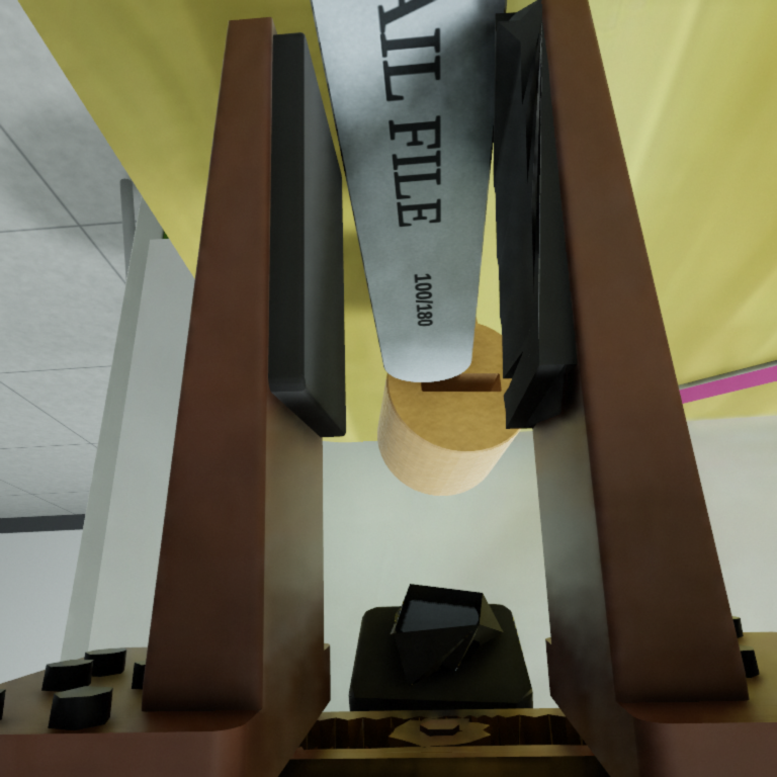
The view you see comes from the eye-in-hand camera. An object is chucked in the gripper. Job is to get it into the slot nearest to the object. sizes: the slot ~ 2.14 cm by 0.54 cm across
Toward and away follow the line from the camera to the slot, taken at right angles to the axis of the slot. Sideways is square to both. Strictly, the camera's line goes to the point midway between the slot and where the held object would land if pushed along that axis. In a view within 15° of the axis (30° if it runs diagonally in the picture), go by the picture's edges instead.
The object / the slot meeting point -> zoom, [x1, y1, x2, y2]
[260, 150, 590, 480]
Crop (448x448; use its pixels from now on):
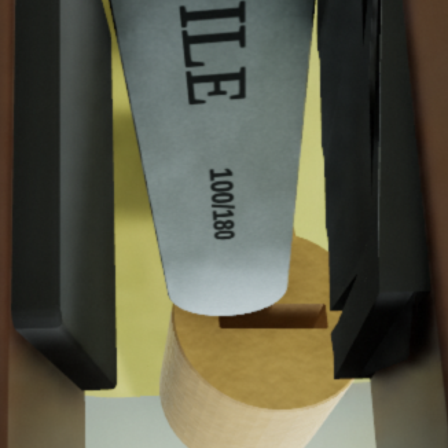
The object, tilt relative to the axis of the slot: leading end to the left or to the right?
right
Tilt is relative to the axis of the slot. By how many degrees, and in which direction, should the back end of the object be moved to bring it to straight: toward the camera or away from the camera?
5°, away from the camera
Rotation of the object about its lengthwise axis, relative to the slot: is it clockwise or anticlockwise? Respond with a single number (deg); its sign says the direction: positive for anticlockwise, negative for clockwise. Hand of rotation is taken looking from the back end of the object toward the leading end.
0
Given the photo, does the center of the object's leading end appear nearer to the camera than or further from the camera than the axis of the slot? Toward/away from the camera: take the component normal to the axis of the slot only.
nearer
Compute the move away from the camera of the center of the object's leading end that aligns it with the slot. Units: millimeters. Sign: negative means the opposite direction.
10.5
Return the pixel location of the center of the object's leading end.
(228, 307)
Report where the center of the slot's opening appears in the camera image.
(273, 315)
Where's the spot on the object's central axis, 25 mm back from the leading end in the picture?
(224, 236)
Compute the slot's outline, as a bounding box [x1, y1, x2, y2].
[217, 303, 328, 328]
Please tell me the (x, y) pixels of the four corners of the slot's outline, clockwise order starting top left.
(217, 303), (325, 303), (328, 328), (219, 328)
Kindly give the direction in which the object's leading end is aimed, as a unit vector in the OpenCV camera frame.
[0.08, 0.39, 0.92]
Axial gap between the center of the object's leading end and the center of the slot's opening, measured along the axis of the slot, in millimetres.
17.1 mm
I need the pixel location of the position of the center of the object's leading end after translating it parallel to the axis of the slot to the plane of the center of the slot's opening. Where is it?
(216, 347)
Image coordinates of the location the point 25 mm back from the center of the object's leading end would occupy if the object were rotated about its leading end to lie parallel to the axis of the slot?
(251, 231)
